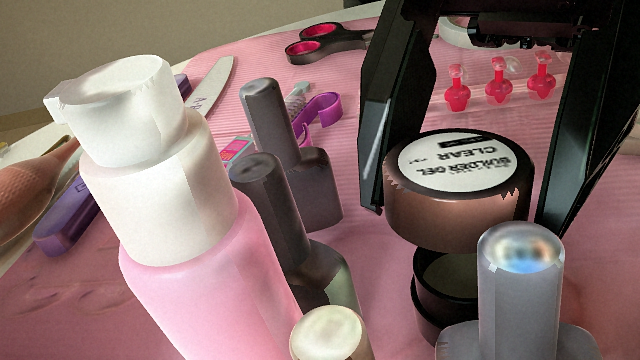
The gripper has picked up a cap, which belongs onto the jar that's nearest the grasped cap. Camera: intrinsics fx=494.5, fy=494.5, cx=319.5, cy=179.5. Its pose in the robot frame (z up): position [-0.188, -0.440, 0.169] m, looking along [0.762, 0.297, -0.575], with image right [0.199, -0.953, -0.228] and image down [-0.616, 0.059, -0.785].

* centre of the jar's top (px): [466, 259]
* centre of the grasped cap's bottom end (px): [453, 209]
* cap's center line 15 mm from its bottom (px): [455, 161]
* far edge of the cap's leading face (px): [450, 172]
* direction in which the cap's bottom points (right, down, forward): [0.12, 0.84, 0.53]
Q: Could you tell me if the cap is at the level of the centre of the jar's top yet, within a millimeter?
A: no
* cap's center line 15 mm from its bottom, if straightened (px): [449, 164]
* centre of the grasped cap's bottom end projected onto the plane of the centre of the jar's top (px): [460, 275]
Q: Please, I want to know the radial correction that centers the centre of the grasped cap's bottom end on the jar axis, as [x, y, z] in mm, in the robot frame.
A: [6.3, -1.8, 0.0]
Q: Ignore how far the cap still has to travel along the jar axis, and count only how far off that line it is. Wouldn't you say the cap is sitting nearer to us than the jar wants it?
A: Yes
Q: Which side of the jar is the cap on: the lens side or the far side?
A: the lens side
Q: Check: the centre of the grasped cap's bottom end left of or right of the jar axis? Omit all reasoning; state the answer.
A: left
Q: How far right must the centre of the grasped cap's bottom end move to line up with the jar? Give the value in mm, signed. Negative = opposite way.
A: 2.1
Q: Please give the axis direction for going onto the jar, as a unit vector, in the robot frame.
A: [0.00, 0.00, -1.00]
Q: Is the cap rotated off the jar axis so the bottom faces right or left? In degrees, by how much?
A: left, 5°
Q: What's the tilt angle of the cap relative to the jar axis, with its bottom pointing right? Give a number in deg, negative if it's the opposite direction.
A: -5
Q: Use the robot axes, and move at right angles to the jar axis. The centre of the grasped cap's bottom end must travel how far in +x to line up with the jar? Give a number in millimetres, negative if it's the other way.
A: 6.3
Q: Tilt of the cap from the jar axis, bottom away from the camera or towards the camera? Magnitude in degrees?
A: towards, 5°
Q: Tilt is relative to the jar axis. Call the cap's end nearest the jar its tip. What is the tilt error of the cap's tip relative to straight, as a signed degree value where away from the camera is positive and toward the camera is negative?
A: -5°
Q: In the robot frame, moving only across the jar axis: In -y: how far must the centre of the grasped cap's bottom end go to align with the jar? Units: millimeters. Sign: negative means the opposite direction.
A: 1.8
